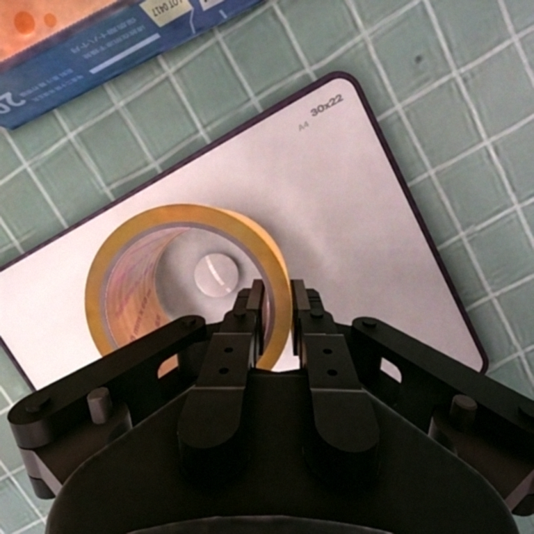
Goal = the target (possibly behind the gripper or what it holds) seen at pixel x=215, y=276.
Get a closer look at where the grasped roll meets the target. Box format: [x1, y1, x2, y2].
[110, 130, 340, 360]
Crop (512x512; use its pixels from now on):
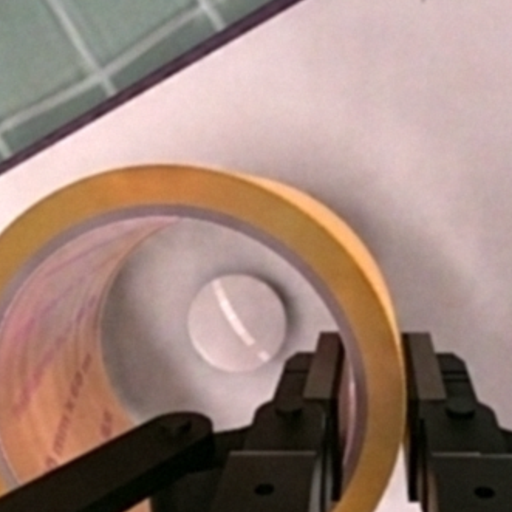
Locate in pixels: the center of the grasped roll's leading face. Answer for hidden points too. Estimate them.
(229, 343)
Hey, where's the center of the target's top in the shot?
(234, 325)
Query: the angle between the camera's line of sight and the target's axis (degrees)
15.5
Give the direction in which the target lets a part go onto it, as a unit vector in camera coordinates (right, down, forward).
[0.04, -0.15, 0.99]
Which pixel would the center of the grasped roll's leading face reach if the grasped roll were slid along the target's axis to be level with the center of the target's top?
(231, 341)
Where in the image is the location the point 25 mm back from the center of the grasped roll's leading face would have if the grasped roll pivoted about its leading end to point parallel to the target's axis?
(208, 364)
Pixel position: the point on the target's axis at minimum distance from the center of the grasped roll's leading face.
(232, 327)
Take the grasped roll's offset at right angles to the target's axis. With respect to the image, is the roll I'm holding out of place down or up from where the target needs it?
down
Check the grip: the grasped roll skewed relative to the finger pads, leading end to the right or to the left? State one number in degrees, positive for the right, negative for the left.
-0.2
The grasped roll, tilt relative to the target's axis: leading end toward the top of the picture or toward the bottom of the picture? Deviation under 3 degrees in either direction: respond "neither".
neither
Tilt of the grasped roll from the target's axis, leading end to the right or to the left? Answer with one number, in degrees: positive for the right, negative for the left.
0.0
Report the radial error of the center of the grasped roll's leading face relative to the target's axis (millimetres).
4.9
